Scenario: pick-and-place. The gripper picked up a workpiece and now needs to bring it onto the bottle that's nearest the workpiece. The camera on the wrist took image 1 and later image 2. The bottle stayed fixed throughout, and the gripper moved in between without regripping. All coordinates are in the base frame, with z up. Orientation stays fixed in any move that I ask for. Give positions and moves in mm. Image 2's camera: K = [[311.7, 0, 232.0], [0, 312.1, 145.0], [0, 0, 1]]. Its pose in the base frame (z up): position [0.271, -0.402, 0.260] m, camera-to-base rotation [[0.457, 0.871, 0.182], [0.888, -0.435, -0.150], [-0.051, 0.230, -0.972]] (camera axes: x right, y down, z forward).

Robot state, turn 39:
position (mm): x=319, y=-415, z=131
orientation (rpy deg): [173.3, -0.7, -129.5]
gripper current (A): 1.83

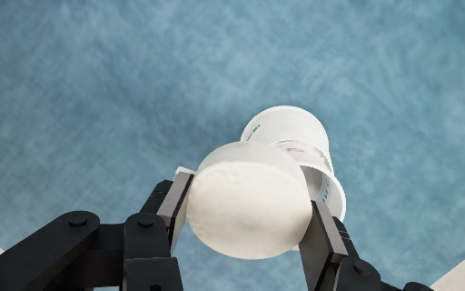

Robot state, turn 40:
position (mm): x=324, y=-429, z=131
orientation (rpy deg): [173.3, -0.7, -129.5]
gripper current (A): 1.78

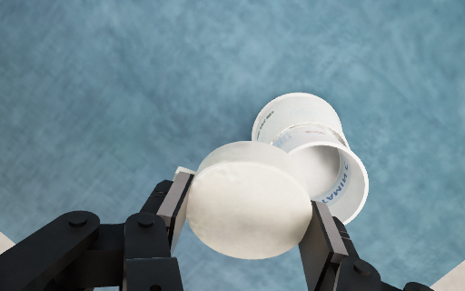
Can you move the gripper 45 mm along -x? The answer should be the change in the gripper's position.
x=-45, y=0, z=0
